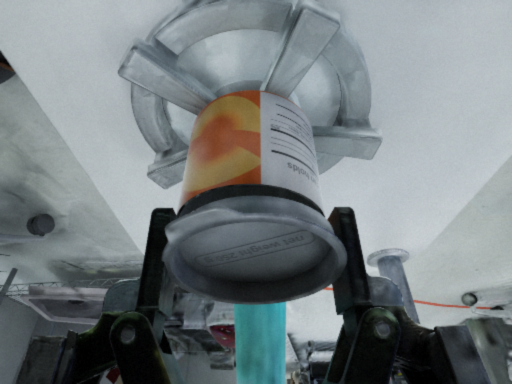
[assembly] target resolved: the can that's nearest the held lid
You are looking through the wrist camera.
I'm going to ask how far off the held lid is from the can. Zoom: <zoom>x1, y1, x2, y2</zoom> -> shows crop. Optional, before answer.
<zoom>120, 60, 410, 350</zoom>
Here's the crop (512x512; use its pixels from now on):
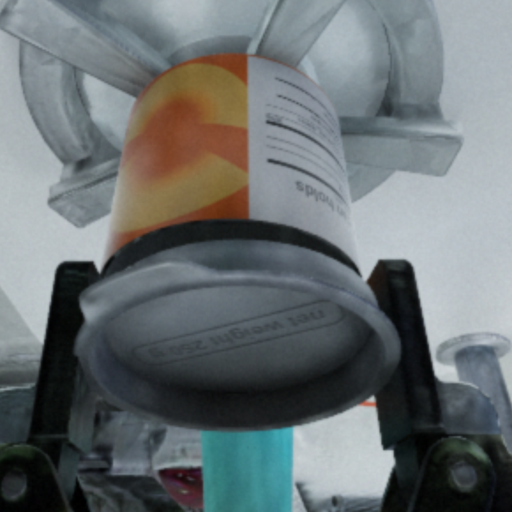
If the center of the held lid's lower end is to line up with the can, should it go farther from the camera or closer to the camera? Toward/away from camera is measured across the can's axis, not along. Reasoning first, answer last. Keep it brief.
Leading end at (237, 329), can at (231, 298)
Gap along the axis ≈ 14.0 mm
Pushed straight in, it lands at (237, 274)
Its miss has a component of 23.6 px closer to the camera
Scale that way ≈ 2.19 px/mm
Offset = 23.6 / 2.19 = 10.8 mm
So: Farther
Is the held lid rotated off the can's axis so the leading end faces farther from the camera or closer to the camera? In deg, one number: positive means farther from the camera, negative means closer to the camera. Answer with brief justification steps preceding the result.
If it were straight, the held lid would be seen about 63° from end-on
It's seen about 59° from end-on
Its back end leans 63 - 59 = 4° closer to the camera, so its leading end points farther from the camera
So: +4
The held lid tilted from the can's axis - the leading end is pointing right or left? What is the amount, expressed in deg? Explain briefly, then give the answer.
Leading end at (237, 329)
10 mm back along its center line: (237, 372)
If it were straight, that would be at (237, 373)
The difference has a component of 0.5 px right
At about 4.88 px/mm, that's 0.5 / 4.88 = 0.1 mm
Its back end leans asin(0.1 / 10) = 1° that way, so its leading end points left
So: Left, 1°
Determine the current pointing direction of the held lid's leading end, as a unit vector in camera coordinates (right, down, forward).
[-0.01, -0.76, 0.66]
